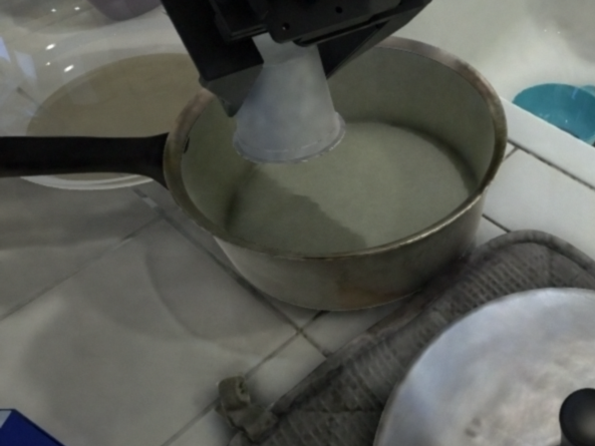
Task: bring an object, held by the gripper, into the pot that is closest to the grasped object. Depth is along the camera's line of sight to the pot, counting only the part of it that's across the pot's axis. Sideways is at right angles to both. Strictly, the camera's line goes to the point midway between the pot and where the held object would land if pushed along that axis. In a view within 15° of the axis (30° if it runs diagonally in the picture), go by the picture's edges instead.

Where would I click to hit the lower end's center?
(290, 133)
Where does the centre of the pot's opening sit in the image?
(342, 128)
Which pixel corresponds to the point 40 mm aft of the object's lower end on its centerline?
(272, 57)
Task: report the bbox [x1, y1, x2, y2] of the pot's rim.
[167, 35, 503, 255]
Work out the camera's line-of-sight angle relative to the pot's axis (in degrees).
49°
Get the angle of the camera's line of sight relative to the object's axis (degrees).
58°
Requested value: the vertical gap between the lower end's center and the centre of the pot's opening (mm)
5 mm
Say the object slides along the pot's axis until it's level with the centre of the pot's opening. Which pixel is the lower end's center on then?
(292, 140)
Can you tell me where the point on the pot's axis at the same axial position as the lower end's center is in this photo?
(340, 120)
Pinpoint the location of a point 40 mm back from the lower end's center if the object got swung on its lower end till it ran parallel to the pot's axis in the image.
(270, 64)
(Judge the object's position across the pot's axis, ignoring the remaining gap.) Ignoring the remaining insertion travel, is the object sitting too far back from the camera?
No.
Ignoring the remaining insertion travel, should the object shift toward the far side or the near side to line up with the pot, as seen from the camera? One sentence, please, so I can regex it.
It should shift toward the far side.
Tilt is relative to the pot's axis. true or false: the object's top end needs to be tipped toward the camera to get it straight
true
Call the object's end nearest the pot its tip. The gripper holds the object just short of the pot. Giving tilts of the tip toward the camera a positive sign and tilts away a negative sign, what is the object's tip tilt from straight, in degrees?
+8°
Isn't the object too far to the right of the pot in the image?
No
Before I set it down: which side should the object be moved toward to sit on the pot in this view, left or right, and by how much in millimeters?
Right, 24 millimeters
